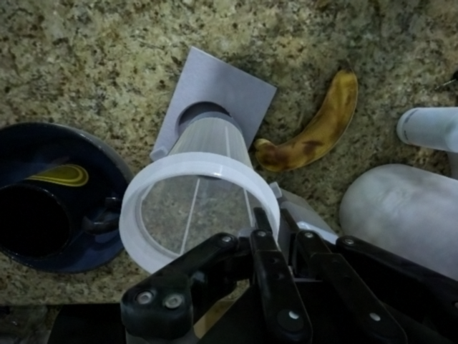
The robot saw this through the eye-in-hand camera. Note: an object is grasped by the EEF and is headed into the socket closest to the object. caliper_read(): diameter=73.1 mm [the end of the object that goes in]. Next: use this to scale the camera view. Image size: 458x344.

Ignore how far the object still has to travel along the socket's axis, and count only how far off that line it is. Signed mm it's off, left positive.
-10 mm

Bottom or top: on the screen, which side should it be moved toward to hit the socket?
top

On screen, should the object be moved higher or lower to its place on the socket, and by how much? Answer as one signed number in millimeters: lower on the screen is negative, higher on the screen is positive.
+8 mm

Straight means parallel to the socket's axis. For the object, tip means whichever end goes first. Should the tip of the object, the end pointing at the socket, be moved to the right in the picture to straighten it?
No

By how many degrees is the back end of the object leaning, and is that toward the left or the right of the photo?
2°, toward the left.

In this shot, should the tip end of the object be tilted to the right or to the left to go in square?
It should be tilted to the left.

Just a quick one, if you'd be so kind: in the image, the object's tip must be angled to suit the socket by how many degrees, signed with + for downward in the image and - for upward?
+16°

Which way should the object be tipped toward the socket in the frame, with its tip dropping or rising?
dropping

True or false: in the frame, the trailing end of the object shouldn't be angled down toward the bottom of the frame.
True
